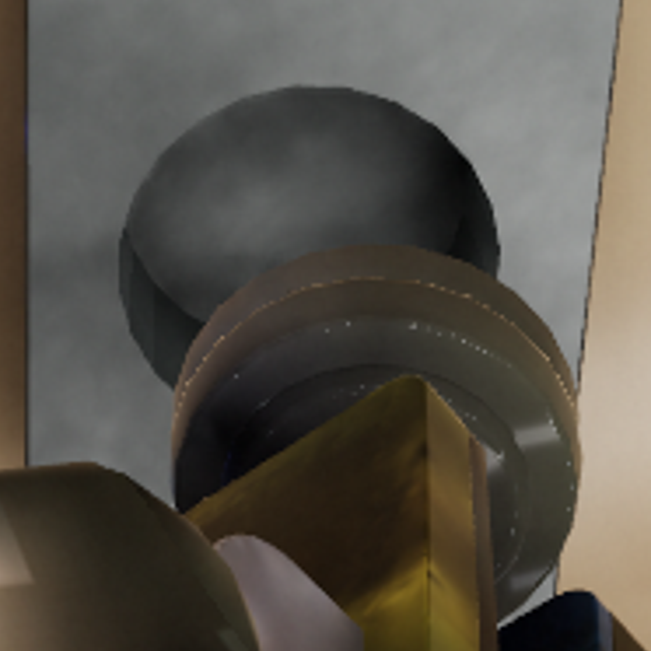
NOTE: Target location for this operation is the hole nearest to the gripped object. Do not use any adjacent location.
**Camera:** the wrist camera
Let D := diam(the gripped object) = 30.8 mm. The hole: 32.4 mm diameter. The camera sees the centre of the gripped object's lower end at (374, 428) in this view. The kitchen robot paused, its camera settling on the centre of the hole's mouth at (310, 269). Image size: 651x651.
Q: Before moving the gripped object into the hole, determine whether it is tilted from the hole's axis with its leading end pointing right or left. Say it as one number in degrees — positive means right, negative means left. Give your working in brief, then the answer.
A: Leading end at (374, 428)
10 mm back along its center line: (375, 496)
If it were straight, that would be at (388, 489)
The difference has a component of 14.8 px left
At about 13.86 px/mm, that's 14.8 / 13.86 = 1.1 mm
Its back end leans asin(1.1 / 10) = 6° that way, so its leading end points right
Final answer: 6
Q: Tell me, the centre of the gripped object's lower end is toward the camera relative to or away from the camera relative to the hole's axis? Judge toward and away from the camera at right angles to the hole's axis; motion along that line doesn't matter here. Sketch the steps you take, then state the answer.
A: Leading end at (374, 428), hole at (310, 269)
Gap along the axis ≈ 23.0 mm
Pushed straight in, it lands at (348, 309)
Its miss has a component of 47.3 px away from the camera
Scale that way ≈ 10.77 px/mm
Offset = 47.3 / 10.77 = 4.4 mm
Final answer: Away
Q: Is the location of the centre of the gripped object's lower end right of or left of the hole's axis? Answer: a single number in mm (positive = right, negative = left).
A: 2.5
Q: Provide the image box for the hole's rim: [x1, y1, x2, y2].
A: [118, 85, 500, 440]
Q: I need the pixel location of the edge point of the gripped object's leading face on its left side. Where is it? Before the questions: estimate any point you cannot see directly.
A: (176, 458)
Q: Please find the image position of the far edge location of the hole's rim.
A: (345, 437)
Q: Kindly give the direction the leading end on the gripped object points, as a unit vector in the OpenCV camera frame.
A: [0.03, -0.47, 0.88]
